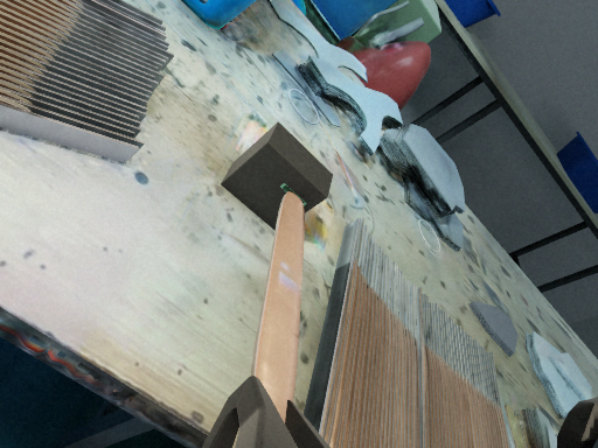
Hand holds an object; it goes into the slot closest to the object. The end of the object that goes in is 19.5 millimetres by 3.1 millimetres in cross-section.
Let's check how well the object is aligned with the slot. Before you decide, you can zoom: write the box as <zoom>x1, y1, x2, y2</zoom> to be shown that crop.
<zoom>230, 160, 370, 300</zoom>
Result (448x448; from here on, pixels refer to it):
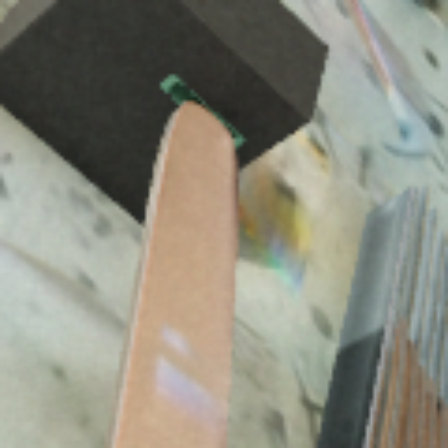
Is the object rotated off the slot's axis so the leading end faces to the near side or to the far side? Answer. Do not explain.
Far side
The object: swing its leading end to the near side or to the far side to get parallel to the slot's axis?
Near side
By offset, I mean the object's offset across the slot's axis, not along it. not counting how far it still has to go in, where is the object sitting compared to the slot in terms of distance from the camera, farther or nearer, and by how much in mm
nearer, 4.1 mm
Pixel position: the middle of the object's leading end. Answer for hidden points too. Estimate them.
[206, 117]
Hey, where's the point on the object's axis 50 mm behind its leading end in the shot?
[195, 220]
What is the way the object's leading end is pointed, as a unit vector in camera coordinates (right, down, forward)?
[0.04, -0.47, 0.88]
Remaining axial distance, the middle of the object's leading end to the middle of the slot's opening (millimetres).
6.6 mm
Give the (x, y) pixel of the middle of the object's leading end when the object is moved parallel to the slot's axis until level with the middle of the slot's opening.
[211, 101]
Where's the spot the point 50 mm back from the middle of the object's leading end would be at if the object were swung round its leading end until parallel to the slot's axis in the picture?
[158, 258]
